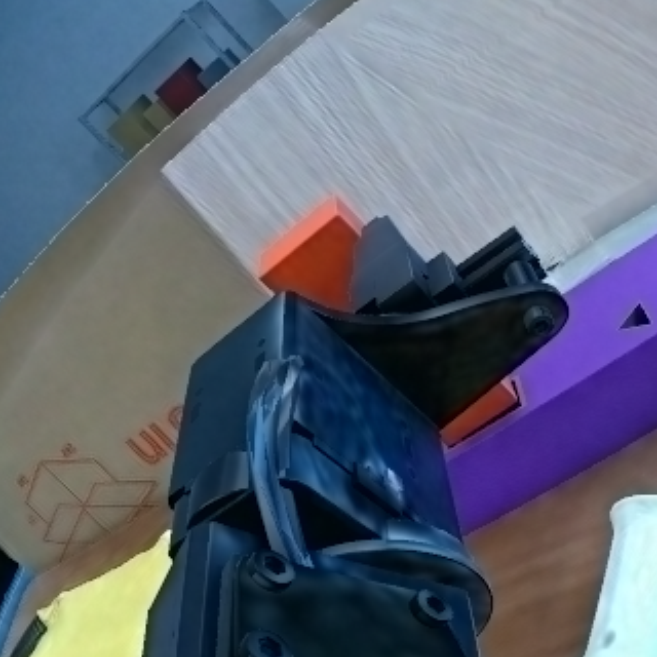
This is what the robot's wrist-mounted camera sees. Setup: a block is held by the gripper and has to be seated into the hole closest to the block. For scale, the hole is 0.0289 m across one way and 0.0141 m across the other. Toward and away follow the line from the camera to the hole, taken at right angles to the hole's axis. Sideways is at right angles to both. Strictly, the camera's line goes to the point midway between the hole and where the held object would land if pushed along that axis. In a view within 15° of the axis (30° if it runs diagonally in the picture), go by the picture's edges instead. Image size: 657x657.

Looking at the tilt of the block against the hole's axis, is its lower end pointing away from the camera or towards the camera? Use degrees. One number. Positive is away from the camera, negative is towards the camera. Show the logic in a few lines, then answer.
If it were straight, the block would be seen about 53° from end-on
It's seen about 50° from end-on
Its tail end leans 53 - 50 = 3° towards the camera, so its lower end points away from the camera
Answer: 3
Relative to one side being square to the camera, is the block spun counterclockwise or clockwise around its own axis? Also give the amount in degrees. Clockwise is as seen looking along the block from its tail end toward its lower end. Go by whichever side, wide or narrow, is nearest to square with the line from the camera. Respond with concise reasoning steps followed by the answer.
Across its lower end, its midline runs from (444, 434) to (513, 388)
Square to the camera, that would run from (448, 442) to (508, 380)
So it's rolled about 19° clockwise
Answer: Clockwise, 19°
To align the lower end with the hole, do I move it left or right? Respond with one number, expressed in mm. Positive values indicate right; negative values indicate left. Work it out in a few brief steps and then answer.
Lower end at (478, 411), hole at (481, 414)
Gap along the axis ≈ 1.8 mm
Pushed straight in, it lands at (481, 414)
Its miss has a component of 0.2 px left
Scale that way ≈ 3.02 px/mm
Offset = 0.2 / 3.02 = 0.1 mm
Answer: 0.1
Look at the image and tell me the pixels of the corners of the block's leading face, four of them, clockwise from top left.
(440, 420), (508, 375), (518, 401), (448, 447)
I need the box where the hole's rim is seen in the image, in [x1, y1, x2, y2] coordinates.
[444, 378, 521, 449]
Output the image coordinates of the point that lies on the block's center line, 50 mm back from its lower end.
(383, 319)
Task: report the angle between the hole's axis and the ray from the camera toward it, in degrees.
53°
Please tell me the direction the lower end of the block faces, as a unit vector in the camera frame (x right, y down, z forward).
[0.59, 0.58, 0.56]
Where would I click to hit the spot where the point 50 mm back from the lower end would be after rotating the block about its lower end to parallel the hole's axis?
(382, 312)
